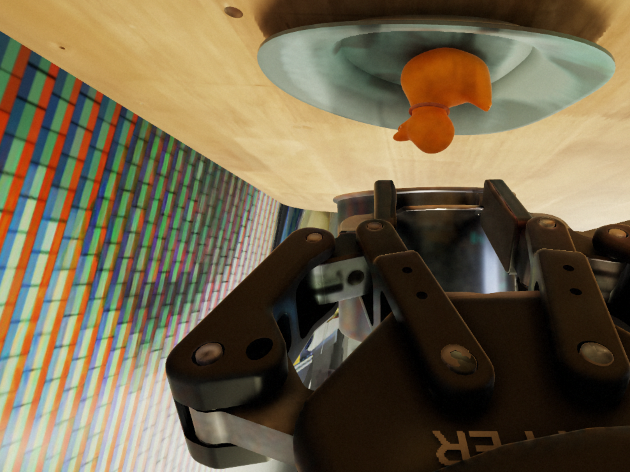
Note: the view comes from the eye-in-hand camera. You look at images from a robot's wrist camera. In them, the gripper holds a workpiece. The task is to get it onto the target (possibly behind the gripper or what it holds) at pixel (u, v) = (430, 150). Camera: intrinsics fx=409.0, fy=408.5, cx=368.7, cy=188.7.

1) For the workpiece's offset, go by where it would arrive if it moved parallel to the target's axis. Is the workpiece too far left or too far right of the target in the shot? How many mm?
Left, 3 mm
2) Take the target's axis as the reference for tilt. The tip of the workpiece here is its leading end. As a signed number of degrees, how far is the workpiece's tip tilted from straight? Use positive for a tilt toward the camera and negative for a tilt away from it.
+6°
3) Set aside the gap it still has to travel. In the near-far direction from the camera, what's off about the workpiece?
It's too far from the camera.
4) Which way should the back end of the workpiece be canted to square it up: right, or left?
It should be canted left.
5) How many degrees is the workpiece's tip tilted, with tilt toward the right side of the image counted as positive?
-5°
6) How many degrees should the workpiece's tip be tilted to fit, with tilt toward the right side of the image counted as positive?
5°
